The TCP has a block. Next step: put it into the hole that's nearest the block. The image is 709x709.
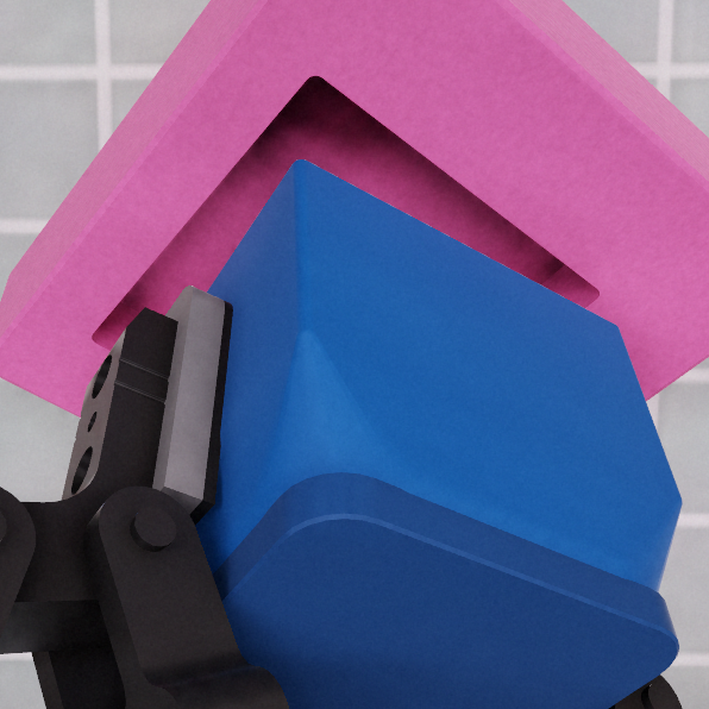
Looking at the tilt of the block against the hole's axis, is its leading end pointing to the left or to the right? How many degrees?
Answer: 1.4° left
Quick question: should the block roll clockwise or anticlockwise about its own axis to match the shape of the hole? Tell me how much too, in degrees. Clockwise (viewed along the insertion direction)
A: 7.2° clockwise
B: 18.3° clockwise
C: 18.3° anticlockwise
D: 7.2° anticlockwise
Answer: A
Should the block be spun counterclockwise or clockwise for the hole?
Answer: Clockwise
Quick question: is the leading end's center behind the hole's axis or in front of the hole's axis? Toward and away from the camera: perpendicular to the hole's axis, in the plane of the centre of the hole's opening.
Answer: Behind
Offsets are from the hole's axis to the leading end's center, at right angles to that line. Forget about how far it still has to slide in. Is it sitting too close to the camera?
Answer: No
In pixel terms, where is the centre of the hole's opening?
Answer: (342, 316)
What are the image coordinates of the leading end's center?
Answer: (361, 378)
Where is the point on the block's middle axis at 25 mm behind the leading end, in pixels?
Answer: (371, 488)
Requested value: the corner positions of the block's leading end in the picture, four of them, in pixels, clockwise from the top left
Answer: (297, 154), (622, 327), (405, 535), (115, 426)
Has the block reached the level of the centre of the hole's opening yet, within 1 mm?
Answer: No
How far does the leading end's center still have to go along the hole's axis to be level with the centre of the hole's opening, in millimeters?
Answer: 15.3 mm
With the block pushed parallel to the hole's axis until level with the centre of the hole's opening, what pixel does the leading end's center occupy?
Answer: (357, 321)
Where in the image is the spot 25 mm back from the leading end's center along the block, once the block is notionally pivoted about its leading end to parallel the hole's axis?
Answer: (367, 488)
